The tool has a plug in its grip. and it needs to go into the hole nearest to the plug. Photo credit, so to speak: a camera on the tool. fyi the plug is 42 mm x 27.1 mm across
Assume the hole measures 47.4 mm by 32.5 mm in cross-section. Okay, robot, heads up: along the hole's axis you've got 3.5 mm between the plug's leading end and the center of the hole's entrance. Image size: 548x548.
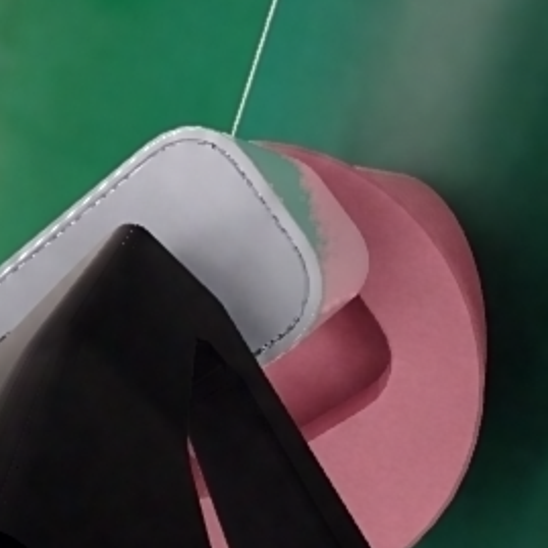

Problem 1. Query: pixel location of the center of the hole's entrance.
(240, 366)
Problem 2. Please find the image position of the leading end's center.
(236, 277)
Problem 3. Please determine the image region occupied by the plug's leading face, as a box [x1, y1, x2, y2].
[120, 156, 369, 394]
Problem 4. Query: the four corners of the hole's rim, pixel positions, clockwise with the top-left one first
(85, 357), (301, 210), (416, 377), (181, 518)
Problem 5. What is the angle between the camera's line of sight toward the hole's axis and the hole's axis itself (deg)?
16
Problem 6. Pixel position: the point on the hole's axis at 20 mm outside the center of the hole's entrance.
(211, 392)
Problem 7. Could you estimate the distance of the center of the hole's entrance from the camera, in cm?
12.5 cm
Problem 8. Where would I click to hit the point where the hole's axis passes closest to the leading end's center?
(235, 370)
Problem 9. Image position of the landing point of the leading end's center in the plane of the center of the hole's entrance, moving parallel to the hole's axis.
(241, 276)
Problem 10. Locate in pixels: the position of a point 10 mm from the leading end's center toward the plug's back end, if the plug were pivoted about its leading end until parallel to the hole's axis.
(223, 281)
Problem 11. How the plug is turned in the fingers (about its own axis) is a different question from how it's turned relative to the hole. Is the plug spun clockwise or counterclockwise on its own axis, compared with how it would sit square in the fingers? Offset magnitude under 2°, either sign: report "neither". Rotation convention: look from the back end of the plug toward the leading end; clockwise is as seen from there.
Counterclockwise
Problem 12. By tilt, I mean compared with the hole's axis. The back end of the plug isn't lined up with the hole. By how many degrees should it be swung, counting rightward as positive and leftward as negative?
+4°
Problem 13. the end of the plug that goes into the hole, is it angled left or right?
right
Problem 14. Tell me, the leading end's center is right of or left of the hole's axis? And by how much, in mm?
0.2 mm right
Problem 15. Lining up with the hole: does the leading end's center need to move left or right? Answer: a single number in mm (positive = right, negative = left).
-0.2
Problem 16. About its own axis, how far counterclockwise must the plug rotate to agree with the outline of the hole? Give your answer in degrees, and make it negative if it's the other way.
-2
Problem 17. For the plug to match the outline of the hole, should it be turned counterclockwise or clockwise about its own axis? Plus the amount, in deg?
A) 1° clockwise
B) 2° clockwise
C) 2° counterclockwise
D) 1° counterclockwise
B
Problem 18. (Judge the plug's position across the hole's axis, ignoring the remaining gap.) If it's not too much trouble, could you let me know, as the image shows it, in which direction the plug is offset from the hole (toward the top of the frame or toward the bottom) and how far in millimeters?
Toward the top of the frame, 15.5 mm
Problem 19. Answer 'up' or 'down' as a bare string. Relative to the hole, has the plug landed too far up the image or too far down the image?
up
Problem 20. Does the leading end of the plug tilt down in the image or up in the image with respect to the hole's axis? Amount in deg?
1° up
